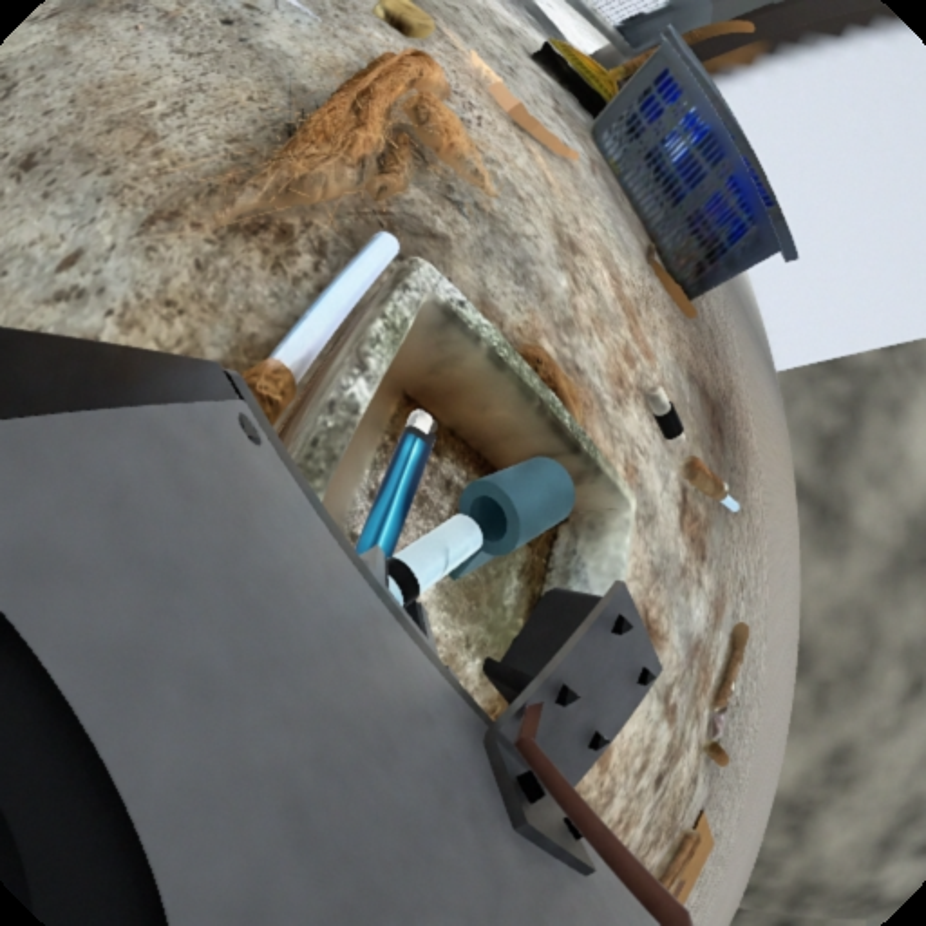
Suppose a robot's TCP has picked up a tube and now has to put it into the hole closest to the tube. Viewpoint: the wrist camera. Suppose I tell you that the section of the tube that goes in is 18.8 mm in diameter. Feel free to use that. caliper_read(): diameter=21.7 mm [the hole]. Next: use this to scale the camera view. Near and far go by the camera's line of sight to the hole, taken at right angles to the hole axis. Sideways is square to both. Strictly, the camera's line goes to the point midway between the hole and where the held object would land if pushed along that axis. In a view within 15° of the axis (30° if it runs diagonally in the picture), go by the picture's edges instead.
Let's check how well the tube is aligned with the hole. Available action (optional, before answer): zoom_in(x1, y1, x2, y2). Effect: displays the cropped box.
zoom_in(350, 440, 540, 630)
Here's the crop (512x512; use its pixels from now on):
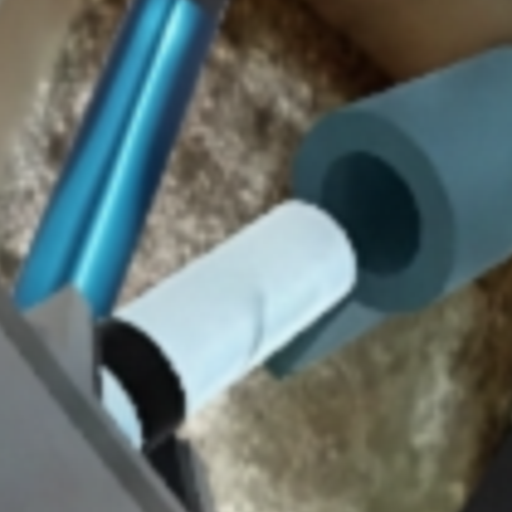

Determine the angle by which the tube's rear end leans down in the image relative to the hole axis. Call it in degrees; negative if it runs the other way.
8

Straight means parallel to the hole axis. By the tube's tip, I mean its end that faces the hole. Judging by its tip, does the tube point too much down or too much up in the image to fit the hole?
up

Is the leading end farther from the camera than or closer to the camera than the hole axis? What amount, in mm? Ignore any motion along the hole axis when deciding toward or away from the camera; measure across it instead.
farther, 12 mm

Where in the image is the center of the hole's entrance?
(369, 214)

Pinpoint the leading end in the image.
(311, 250)

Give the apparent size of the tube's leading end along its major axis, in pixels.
111 px

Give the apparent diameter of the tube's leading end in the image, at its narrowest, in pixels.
73 px

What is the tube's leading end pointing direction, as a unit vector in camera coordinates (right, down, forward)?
[0.61, -0.33, 0.72]

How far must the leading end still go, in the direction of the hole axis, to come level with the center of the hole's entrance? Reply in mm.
4 mm

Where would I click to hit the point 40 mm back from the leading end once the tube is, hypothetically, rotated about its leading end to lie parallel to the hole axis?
(127, 339)

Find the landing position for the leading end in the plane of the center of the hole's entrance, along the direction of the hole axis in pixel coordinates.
(328, 242)
